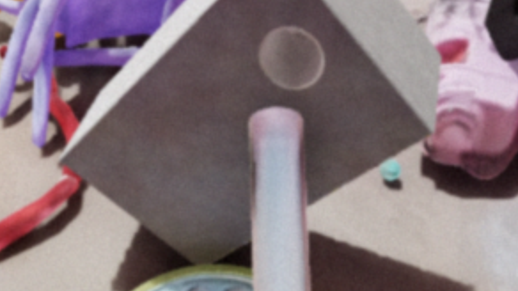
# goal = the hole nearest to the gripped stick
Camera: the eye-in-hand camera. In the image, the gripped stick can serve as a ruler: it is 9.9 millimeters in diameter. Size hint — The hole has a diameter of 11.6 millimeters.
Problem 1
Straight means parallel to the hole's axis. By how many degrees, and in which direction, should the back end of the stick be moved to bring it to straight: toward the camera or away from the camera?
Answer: 22°, toward the camera
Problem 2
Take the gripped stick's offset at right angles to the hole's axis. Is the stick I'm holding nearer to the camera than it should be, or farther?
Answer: It's farther than it should be.
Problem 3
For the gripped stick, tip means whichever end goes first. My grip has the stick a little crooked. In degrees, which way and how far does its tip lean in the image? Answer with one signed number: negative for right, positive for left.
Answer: 19°
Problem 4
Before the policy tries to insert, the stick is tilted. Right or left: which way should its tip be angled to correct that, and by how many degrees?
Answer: Right, 19 degrees
